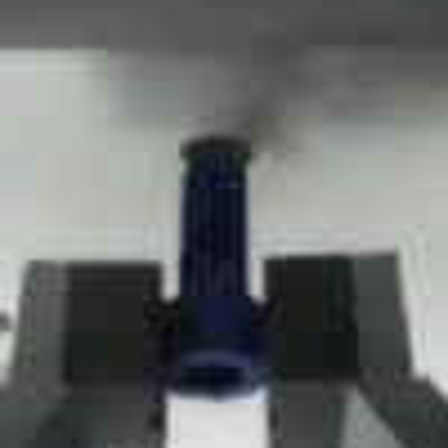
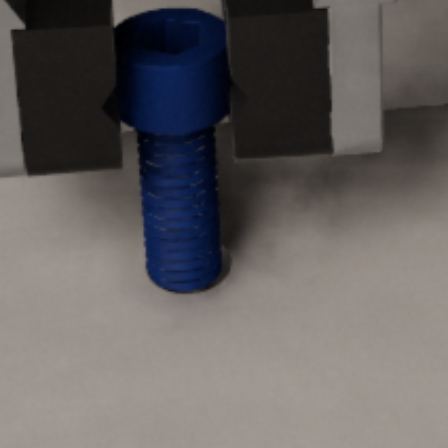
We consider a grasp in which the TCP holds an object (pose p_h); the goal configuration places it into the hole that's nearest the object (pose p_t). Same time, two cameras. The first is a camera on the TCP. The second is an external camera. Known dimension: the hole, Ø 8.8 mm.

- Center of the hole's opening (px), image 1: [217, 154]
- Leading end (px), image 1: [214, 175]
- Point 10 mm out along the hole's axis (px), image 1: [216, 228]
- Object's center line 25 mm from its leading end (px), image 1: [213, 355]
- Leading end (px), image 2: [184, 269]
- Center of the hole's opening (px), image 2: [188, 263]
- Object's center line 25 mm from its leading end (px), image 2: [171, 60]
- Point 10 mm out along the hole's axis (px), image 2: [182, 192]
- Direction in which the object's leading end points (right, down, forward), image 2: [0.07, 0.85, 0.51]
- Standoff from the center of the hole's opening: 2 mm
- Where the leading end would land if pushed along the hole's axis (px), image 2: [185, 279]
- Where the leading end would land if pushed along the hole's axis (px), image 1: [214, 164]
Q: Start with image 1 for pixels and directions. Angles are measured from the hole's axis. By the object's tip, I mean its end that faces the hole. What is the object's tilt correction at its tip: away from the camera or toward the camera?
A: The tip needs 9° toward the camera.
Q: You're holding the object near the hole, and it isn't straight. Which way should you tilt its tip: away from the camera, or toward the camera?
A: toward
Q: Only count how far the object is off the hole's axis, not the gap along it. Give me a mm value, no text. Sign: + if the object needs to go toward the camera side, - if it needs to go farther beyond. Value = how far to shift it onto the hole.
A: 2
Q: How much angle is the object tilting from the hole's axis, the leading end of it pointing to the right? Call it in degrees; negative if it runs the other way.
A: -1
